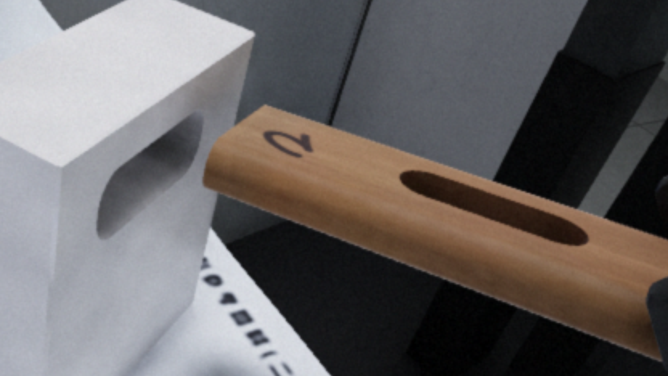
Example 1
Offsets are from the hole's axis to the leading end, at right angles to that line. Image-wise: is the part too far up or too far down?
Too far up
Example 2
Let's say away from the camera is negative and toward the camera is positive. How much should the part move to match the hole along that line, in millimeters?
+9.9 mm
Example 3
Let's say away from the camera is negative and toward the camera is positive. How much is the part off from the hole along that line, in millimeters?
-9.9 mm
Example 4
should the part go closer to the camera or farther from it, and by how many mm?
closer to the camera, 9.9 mm
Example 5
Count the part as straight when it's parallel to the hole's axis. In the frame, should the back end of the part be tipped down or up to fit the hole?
down
